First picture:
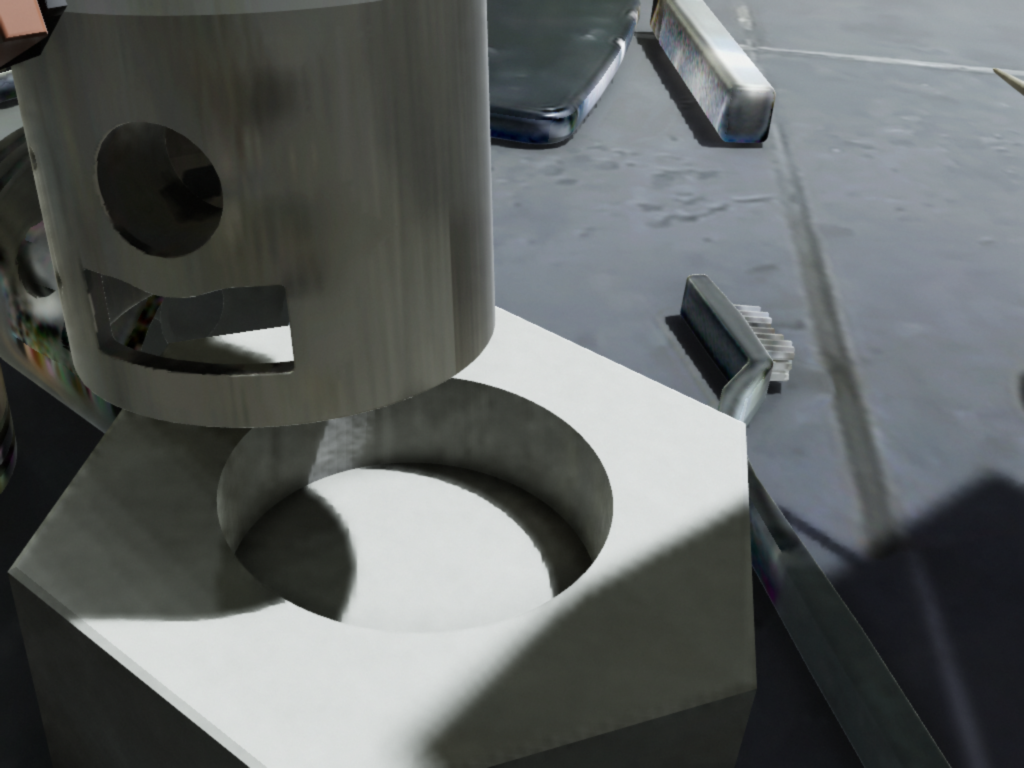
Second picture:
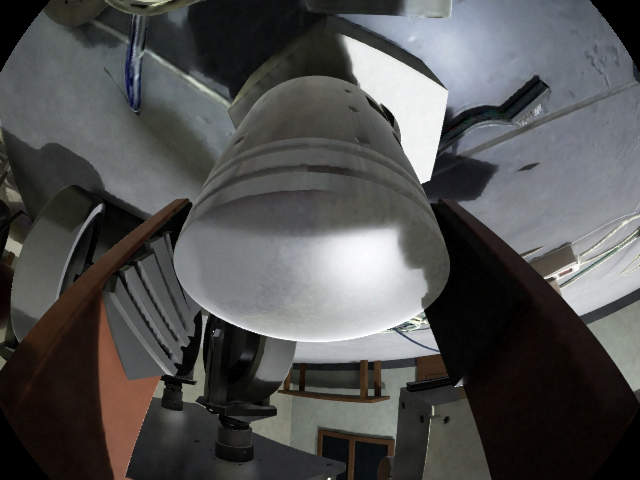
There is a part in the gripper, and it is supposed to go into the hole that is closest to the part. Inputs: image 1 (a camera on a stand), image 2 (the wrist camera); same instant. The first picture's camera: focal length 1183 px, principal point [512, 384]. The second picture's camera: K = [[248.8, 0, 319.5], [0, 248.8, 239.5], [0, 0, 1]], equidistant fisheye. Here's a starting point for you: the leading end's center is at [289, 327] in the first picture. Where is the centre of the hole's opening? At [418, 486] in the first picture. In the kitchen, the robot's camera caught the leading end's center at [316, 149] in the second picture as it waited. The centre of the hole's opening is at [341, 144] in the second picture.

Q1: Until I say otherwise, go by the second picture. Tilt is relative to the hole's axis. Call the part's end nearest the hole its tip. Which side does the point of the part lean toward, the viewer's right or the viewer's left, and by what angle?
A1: The viewer's left, 2°

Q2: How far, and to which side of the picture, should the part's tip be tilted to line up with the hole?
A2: 2° to the right

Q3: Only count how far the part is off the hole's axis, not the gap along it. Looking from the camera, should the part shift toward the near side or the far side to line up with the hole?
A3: Far side

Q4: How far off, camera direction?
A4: 16 mm too close to the camera.

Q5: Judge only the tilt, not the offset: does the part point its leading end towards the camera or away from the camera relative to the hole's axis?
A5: away

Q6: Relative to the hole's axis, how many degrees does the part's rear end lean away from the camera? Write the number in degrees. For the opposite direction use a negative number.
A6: -9
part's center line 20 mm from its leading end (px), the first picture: [273, 187]
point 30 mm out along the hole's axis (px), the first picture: [424, 313]
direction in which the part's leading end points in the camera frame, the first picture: [0.02, 0.89, 0.46]
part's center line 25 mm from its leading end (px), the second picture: [314, 190]
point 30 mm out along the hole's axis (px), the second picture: [343, 189]
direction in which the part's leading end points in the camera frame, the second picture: [0.01, -0.77, 0.64]
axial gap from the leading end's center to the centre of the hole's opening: 24 mm
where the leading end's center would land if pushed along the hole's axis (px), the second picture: [318, 116]
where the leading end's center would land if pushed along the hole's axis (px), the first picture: [295, 463]

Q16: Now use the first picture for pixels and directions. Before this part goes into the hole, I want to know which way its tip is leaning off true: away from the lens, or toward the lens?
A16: Toward the lens

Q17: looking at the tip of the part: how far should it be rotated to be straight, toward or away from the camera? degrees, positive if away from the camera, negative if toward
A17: +8°

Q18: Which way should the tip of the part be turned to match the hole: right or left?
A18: Left

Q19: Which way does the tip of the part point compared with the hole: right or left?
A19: Right
